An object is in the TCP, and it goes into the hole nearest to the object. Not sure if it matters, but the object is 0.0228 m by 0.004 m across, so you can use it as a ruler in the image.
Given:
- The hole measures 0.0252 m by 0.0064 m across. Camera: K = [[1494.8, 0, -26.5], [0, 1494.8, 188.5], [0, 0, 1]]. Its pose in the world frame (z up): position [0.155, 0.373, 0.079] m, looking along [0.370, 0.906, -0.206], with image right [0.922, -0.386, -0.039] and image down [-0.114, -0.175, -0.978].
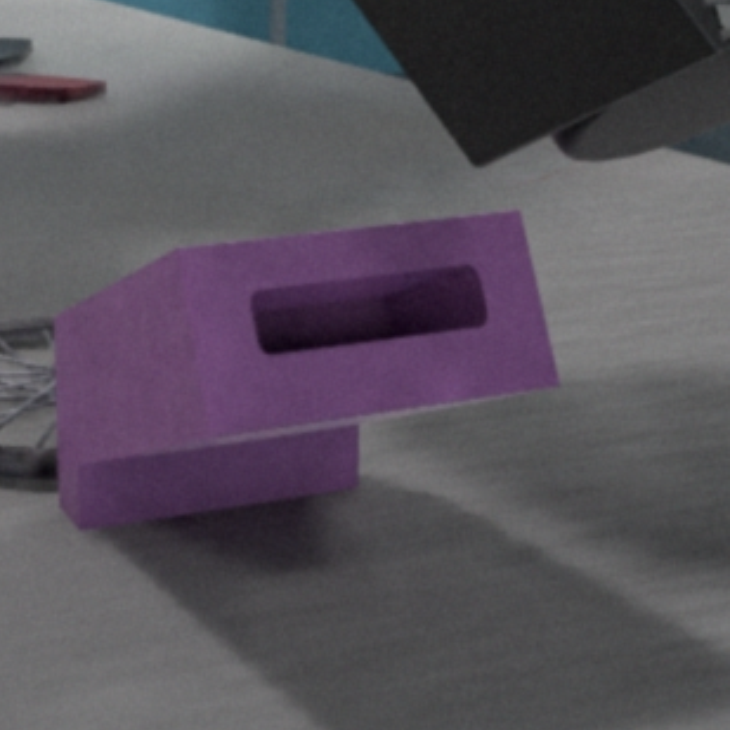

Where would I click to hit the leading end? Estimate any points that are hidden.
(615, 139)
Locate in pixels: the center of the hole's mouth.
(371, 308)
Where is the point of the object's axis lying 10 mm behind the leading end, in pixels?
(691, 76)
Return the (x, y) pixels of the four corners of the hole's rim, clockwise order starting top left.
(247, 291), (476, 263), (490, 325), (260, 356)
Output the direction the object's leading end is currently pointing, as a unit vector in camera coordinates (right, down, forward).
[-0.18, 0.43, 0.88]
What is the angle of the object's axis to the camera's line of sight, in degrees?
43°
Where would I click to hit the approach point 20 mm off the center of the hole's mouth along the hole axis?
(482, 271)
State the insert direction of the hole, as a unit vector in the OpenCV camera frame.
[-0.22, 0.24, 0.95]
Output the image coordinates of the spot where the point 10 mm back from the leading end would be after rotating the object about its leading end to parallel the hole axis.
(701, 103)
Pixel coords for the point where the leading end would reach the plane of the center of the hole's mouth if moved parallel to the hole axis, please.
(405, 228)
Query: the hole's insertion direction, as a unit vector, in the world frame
[0.12, 0.90, -0.42]
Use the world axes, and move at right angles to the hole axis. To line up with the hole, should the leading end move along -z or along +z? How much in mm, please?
-z, 6.9 mm
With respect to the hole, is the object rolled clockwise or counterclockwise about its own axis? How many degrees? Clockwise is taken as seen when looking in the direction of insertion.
Counterclockwise, 6°
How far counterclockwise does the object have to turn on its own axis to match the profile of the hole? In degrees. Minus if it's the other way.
-6
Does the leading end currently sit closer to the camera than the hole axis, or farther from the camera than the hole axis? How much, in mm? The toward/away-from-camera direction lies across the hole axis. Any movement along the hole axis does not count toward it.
Farther, 7.0 mm
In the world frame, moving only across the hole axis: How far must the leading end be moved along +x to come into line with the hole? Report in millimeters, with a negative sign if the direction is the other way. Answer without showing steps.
-5.8
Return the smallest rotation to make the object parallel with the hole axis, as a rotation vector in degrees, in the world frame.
[12, -1, 1]
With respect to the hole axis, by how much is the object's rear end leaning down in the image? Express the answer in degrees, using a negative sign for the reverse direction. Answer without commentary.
-12
